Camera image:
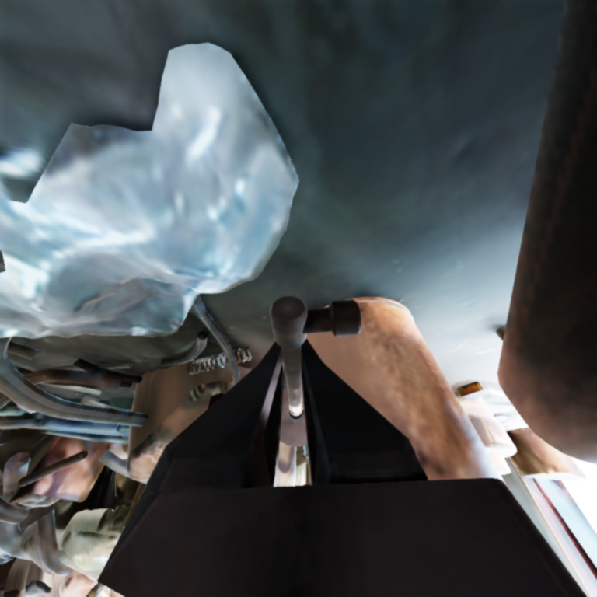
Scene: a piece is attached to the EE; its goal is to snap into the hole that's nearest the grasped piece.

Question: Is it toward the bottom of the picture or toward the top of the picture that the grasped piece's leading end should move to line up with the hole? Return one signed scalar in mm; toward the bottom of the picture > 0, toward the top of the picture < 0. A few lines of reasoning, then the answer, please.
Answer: Leading end at (296, 408), hole at (296, 413)
Gap along the axis ≈ 29.0 mm
Pushed straight in, it lands at (295, 406)
Its miss has a component of 7.3 px toward the top of the picture
Scale that way ≈ 1.02 px/mm
Offset = 7.3 / 1.02 = 7.2 mm
Answer: 7.2
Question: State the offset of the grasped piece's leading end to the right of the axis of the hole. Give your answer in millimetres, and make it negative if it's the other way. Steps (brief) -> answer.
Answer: Leading end at (296, 408), hole at (296, 413)
Gap along the axis ≈ 29.0 mm
Pushed straight in, it lands at (295, 406)
Its miss has a component of 1.0 px to the left
Scale that way ≈ 0.89 px/mm
Offset = 1.0 / 0.89 = 1.1 mm
Answer: -1.1
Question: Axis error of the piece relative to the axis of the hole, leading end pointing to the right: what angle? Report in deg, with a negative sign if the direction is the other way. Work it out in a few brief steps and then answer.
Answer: Leading end at (296, 408)
50 mm back along its center line: (294, 392)
If it were straight, that would be at (297, 415)
The difference has a component of 2.8 px to the left
At about 1.27 px/mm, that's 2.8 / 1.27 = 2.2 mm
Its back end leans asin(2.2 / 50) = 3° that way, so its leading end points to the right
Answer: 3
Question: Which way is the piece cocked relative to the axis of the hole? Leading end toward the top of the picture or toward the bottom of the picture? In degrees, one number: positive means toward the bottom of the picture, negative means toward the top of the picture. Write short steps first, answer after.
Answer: Leading end at (296, 408)
50 mm back along its center line: (294, 392)
If it were straight, that would be at (297, 415)
The difference has a component of 23.4 px toward the top of the picture
At about 1.44 px/mm, that's 23.4 / 1.44 = 16.2 mm
Its back end leans asin(16.2 / 50) = 19° that way, so its leading end points toward the bottom of the picture
Answer: 19
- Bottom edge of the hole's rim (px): (296, 422)
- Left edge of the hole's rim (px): (288, 413)
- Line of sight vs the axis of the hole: 6°
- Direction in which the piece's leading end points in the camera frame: [0.01, 0.69, 0.73]
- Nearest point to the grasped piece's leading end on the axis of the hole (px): (297, 417)
